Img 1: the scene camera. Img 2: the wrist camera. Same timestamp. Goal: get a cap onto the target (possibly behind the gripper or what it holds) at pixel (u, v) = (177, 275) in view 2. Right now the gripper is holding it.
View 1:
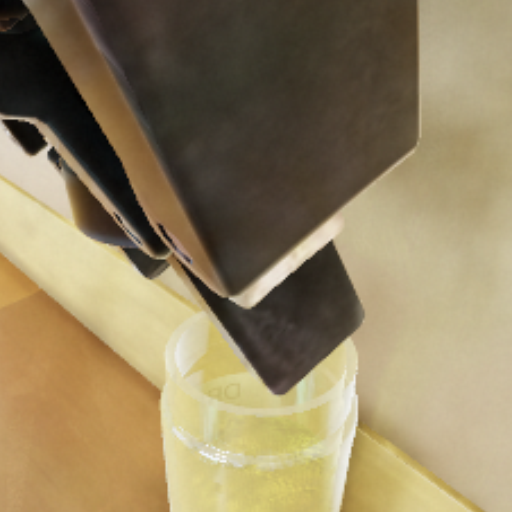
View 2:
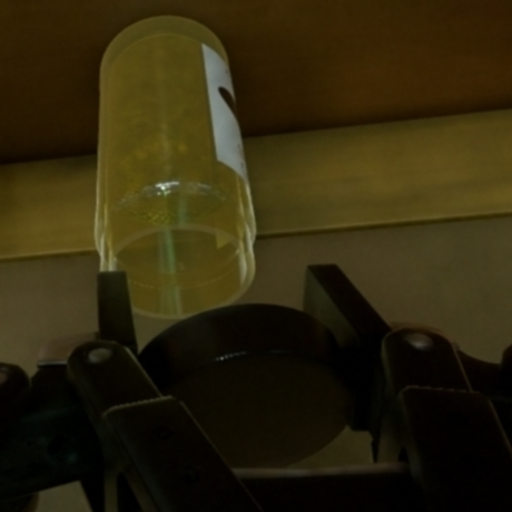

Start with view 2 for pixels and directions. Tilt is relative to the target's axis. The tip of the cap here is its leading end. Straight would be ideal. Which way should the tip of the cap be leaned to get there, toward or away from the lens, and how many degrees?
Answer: Toward the lens, 6°
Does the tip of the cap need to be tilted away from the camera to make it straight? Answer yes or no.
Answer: no
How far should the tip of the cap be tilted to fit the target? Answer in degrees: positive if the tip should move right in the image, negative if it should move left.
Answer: +6°
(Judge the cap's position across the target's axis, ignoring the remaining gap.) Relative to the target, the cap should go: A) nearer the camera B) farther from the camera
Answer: B
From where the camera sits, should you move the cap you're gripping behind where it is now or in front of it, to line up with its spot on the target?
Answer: Behind
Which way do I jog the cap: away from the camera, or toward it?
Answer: away
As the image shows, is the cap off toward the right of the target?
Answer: Yes
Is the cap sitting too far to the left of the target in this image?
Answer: No
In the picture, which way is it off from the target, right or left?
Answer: right
